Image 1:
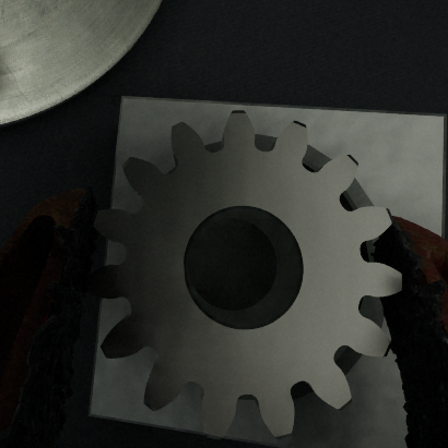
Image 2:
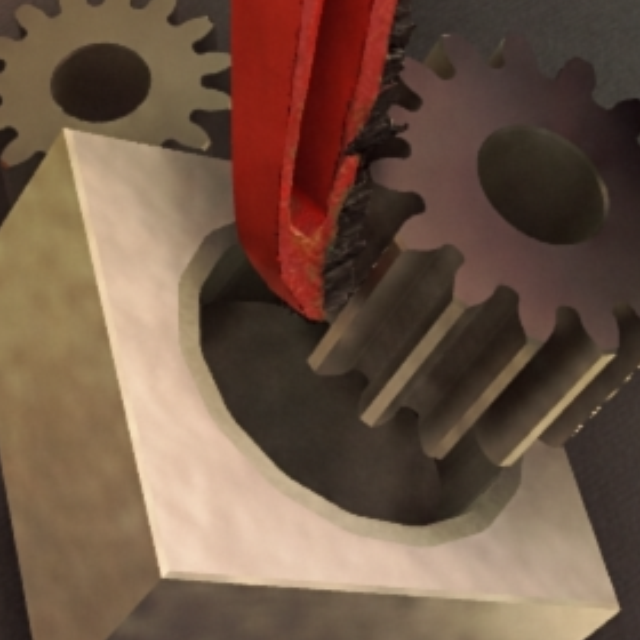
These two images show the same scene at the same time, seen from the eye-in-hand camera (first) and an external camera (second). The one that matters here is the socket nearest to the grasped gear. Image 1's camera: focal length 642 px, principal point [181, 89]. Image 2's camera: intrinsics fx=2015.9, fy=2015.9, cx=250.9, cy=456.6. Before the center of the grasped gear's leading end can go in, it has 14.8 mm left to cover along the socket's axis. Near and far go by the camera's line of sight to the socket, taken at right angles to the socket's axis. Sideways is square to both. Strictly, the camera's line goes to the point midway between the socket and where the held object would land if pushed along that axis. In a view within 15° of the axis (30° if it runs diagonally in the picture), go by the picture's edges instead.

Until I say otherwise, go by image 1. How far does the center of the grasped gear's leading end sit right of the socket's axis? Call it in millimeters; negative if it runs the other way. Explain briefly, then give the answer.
Leading end at [232, 263], socket at [257, 263]
Gap along the axis ≈ 14.8 mm
Pushed straight in, it lands at [241, 257]
Its miss has a component of 16.1 px left
Scale that way ≈ 5.21 px/mm
Offset = 16.1 / 5.21 = 3.1 mm
Final answer: -3.1
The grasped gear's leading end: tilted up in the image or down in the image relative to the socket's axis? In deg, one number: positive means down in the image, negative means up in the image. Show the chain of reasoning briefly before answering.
Leading end at [232, 263]
20 mm back along its center line: [240, 265]
If it were straight, that would be at [215, 275]
The difference has a component of 9.7 px up in the image
At about 7.36 px/mm, that's 9.7 / 7.36 = 1.3 mm
Its tail end leans asin(1.3 / 20) = 4° that way, so its leading end points down in the image
Final answer: +4
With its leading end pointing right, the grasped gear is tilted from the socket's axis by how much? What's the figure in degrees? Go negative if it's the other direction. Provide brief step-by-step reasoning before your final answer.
Leading end at [232, 263]
20 mm back along its center line: [240, 265]
If it were straight, that would be at [215, 275]
The difference has a component of 25.0 px right
At about 7.09 px/mm, that's 25.0 / 7.09 = 3.5 mm
Its tail end leans asin(3.5 / 20) = 10° that way, so its leading end points left
Final answer: -10
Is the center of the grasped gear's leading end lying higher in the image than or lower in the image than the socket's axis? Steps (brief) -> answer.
Leading end at [232, 263], socket at [257, 263]
Gap along the axis ≈ 14.8 mm
Pushed straight in, it lands at [241, 257]
Its miss has a component of 5.5 px up in the image
Scale that way ≈ 5.36 px/mm
Offset = 5.5 / 5.36 = 1.0 mm
Final answer: higher
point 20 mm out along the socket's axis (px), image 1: [247, 273]
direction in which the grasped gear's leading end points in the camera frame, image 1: [0.02, 0.25, 0.97]
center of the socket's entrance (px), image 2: [356, 372]
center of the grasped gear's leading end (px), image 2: [445, 309]
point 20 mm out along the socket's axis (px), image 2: [445, 274]
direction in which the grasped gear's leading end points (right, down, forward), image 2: [-0.34, 0.47, 0.81]
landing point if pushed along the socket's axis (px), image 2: [379, 379]
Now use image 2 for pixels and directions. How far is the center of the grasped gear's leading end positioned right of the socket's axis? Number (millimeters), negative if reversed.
+2.7
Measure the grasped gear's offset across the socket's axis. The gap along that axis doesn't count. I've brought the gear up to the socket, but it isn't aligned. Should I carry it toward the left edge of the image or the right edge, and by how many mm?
The left edge, 2.7 mm
